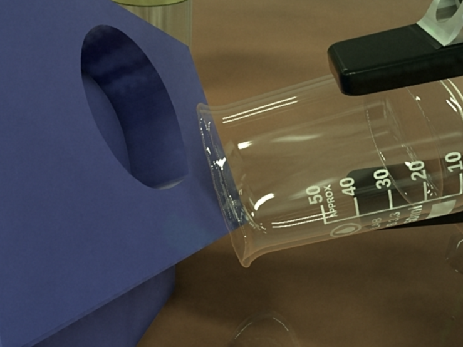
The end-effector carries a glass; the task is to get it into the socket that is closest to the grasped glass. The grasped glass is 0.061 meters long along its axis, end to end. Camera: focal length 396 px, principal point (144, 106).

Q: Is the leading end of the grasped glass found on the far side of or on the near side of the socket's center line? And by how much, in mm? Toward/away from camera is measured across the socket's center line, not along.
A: Far side, 15.0 mm
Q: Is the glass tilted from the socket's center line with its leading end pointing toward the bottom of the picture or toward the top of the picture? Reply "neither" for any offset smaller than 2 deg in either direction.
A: Up
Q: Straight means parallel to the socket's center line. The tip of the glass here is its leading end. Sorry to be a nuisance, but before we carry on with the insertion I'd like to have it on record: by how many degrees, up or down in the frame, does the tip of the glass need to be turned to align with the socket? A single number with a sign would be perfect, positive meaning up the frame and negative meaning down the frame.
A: -5°
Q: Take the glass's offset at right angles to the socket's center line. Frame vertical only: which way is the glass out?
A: Toward the bottom
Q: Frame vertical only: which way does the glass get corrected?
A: Toward the top
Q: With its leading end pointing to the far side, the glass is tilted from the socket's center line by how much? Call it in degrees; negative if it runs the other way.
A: -15
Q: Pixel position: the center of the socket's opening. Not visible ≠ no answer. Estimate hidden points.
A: (142, 110)
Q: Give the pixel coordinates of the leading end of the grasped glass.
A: (221, 187)
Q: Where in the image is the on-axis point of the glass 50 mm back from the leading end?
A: (398, 143)
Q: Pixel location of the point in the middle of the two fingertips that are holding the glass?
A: (338, 140)
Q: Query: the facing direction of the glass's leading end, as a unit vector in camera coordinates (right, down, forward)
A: [-0.94, 0.28, 0.19]
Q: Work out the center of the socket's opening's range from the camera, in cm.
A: 11.3 cm
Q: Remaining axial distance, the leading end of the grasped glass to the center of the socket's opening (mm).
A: 8.6 mm
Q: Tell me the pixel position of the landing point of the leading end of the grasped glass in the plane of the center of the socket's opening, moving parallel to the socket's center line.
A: (195, 195)
